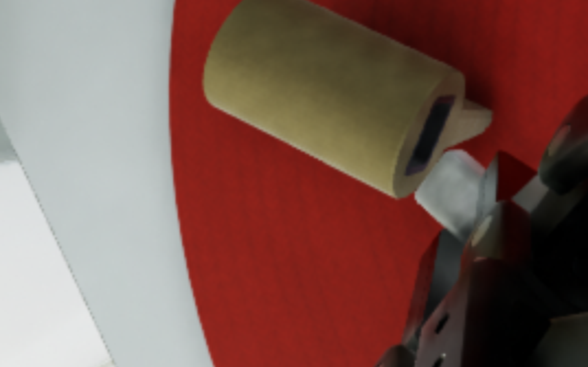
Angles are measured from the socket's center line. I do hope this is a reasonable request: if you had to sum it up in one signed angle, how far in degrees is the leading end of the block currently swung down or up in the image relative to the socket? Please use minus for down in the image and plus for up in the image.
+14.3°

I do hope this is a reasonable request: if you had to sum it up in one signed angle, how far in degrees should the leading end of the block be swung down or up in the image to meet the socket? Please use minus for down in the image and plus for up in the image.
-14.3°

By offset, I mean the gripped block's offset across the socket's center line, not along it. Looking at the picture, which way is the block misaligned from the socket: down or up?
Down

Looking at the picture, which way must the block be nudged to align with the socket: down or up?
Up
